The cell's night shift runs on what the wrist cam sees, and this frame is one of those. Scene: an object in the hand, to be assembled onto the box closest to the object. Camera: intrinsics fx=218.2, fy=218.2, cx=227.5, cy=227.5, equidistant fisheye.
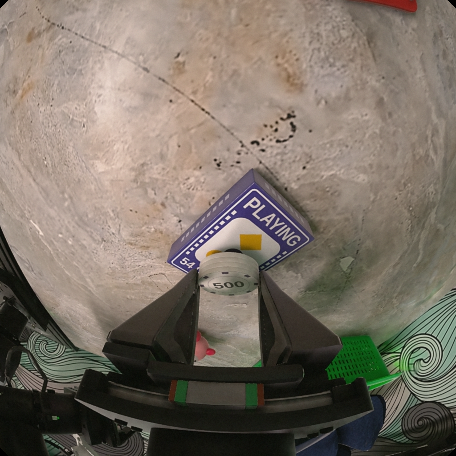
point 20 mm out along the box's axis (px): (236, 275)
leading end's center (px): (228, 267)
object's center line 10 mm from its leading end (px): (228, 280)
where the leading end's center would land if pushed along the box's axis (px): (229, 259)
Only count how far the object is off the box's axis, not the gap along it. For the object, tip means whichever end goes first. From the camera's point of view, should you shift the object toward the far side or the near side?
The near side
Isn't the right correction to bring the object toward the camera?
Yes
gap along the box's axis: 7.3 mm
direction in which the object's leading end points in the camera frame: [0.02, -0.78, 0.62]
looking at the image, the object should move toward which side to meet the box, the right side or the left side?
the right side
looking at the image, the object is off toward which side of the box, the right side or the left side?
the left side
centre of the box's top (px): (237, 252)
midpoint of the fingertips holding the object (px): (228, 278)
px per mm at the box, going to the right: 1.5
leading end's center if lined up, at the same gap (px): (237, 260)
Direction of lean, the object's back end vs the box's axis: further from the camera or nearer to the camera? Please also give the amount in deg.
further, 13°
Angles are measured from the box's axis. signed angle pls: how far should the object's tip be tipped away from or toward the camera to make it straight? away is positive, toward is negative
+13°
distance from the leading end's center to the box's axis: 9.0 mm
